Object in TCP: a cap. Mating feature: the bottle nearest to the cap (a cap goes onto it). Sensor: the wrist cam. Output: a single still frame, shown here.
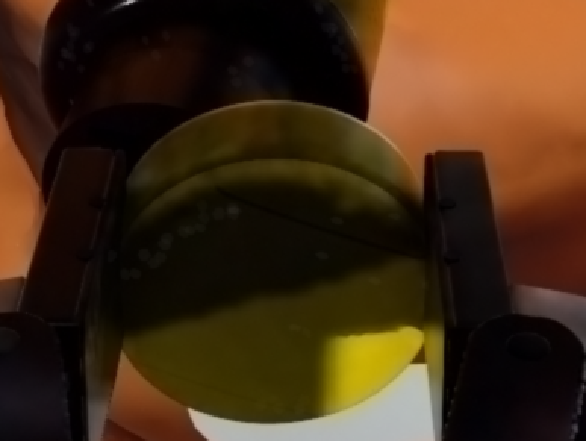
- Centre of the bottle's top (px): (159, 202)
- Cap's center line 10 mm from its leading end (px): (273, 281)
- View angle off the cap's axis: 41°
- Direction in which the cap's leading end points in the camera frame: [-0.05, -0.46, 0.89]
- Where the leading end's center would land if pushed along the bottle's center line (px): (281, 192)
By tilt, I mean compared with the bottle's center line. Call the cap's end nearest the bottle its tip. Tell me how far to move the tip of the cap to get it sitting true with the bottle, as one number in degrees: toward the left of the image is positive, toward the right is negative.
-11°
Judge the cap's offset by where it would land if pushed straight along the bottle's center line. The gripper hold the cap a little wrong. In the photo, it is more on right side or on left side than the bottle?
Right side
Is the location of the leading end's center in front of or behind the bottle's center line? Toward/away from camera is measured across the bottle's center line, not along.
In front
